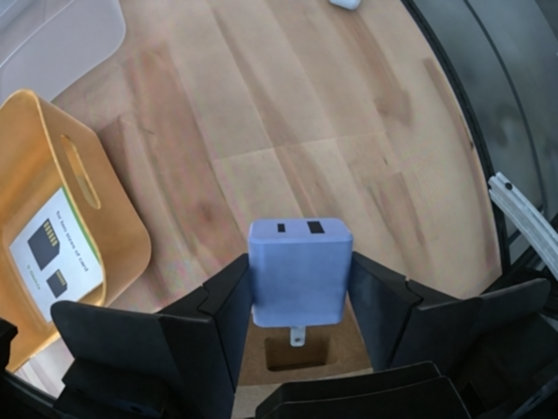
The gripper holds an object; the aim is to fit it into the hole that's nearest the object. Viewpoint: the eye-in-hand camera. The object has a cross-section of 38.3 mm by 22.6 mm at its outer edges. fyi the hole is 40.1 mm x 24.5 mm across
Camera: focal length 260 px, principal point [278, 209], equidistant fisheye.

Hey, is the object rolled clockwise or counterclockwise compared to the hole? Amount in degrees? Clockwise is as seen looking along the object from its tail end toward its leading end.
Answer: Clockwise, 4°
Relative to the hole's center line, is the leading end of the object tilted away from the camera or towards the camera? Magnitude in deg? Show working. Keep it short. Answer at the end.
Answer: If it were straight, the object would be seen about 38° from end-on
It's seen about 45° from end-on
Its tail end leans 45 - 38 = 7° away from the camera, so its leading end points towards the camera
So: Towards, 7°
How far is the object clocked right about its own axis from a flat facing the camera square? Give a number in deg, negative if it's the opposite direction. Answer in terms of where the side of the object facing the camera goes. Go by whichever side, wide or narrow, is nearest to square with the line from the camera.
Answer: 6
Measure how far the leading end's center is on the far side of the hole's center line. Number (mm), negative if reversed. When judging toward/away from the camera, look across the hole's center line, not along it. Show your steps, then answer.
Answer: Leading end at [296, 335], hole at [300, 350]
Gap along the axis ≈ 20.9 mm
Pushed straight in, it lands at [295, 358]
Its miss has a component of 8.3 px towards the camera
Scale that way ≈ 1.45 px/mm
Offset = 8.3 / 1.45 = 5.7 mm
So: -5.7
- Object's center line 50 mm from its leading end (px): [299, 242]
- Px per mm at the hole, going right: 1.8
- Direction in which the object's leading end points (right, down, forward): [0.01, 0.95, 0.30]
